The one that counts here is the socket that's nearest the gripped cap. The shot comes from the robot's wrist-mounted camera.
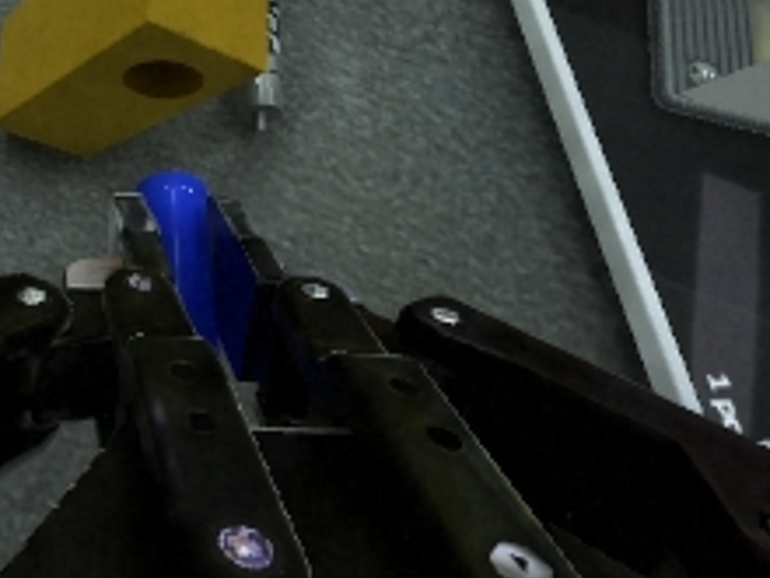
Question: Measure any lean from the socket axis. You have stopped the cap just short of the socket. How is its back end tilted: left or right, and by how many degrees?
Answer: Right, 6°
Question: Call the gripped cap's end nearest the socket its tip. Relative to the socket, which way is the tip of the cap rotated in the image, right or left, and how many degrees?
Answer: Left, 6 degrees
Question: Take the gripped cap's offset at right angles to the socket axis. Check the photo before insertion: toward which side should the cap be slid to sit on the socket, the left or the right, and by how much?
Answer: The left, 3 mm
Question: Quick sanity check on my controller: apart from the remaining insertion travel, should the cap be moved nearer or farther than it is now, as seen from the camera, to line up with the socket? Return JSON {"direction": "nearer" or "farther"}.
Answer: {"direction": "nearer"}
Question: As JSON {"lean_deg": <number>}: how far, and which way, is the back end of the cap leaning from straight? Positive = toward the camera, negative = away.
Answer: {"lean_deg": 10}
